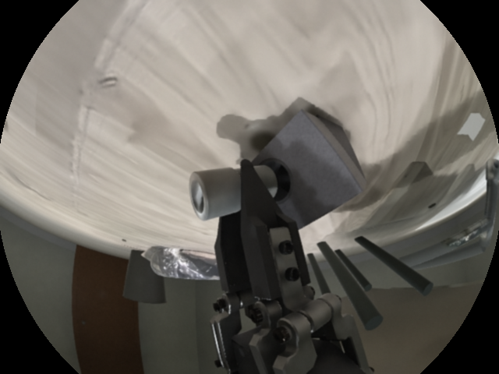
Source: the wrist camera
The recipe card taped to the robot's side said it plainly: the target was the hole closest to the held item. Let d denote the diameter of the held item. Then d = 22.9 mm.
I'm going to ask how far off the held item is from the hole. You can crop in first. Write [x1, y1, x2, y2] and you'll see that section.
[190, 110, 320, 240]
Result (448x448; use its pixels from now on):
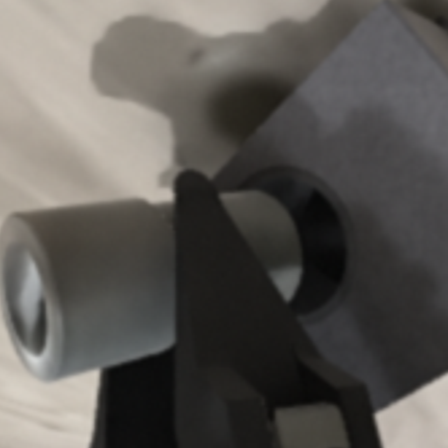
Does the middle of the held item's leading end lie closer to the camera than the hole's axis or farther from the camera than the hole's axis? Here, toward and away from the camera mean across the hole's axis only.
farther
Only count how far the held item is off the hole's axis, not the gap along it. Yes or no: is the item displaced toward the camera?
No
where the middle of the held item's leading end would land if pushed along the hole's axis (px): [268, 248]
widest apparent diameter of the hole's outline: 140 px
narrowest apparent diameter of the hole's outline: 115 px
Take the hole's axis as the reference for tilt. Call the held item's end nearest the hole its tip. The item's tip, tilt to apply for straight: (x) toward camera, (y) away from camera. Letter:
y
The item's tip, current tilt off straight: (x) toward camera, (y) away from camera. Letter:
x
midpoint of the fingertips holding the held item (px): [158, 216]
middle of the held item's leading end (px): [259, 251]
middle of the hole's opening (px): [284, 247]
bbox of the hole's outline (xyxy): [229, 177, 346, 315]
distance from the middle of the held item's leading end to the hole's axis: 3.4 mm
